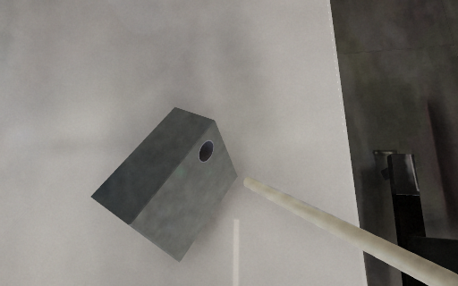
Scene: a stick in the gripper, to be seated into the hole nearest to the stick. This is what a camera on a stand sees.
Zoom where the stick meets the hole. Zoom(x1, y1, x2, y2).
zoom(110, 66, 330, 286)
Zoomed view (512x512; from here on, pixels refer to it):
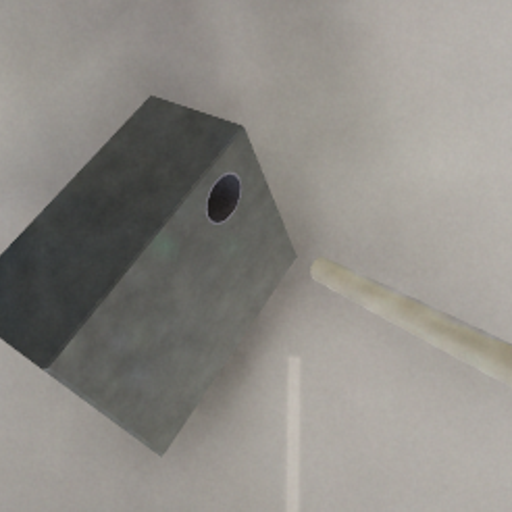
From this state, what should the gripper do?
Tilt the stick's tail end 2° up in the image and 7° away from the camera, pivoting on its leading end. Move the stick 4.1 mm up in the image and 6.3 mm away from the camera. Then guide it straight in.
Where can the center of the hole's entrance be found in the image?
(224, 198)
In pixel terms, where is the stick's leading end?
(315, 266)
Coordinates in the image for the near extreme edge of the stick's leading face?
(309, 263)
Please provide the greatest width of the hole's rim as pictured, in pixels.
51 px
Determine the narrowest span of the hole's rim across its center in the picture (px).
29 px
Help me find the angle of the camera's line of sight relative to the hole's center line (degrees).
56°
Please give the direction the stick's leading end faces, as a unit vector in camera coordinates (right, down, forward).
[-0.73, -0.30, 0.61]
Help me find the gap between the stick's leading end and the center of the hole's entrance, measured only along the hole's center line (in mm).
23.6 mm
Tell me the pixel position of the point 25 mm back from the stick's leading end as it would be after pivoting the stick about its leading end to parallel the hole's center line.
(486, 342)
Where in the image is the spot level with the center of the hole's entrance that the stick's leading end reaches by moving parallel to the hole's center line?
(194, 212)
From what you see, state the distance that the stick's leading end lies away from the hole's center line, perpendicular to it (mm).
7.5 mm
